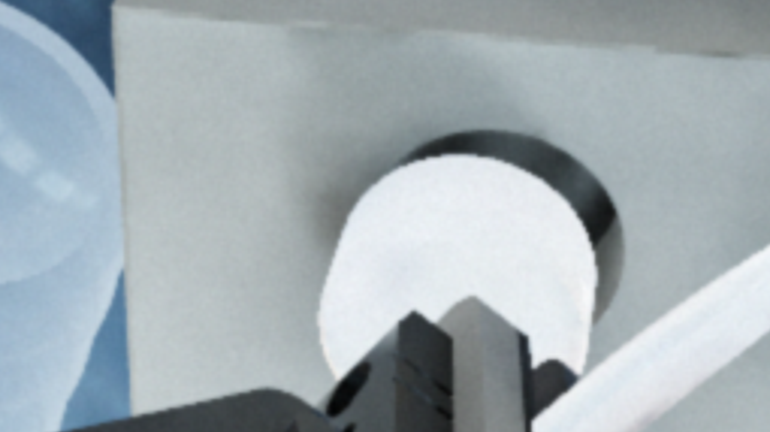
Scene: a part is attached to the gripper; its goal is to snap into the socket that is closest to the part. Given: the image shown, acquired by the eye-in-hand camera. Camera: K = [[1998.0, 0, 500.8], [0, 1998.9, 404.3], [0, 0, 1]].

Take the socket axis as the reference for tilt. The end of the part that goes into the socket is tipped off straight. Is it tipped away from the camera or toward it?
toward
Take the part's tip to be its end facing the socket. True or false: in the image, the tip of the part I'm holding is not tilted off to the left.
True
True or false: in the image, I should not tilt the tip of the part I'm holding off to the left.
False
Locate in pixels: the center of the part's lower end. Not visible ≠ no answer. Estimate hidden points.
(469, 261)
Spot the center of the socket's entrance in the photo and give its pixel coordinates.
(490, 251)
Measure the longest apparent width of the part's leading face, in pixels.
254
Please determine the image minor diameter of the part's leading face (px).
211
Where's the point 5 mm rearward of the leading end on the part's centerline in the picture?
(464, 284)
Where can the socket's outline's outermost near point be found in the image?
(505, 130)
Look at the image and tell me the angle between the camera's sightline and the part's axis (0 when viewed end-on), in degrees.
34
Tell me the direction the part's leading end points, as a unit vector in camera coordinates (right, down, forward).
[0.11, -0.60, 0.79]
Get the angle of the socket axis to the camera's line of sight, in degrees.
29
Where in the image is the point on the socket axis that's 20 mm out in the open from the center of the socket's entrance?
(481, 336)
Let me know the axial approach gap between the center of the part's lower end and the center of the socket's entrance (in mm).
2
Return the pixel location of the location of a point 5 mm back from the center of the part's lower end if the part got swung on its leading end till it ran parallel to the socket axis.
(466, 281)
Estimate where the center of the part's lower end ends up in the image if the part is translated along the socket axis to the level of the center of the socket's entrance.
(470, 251)
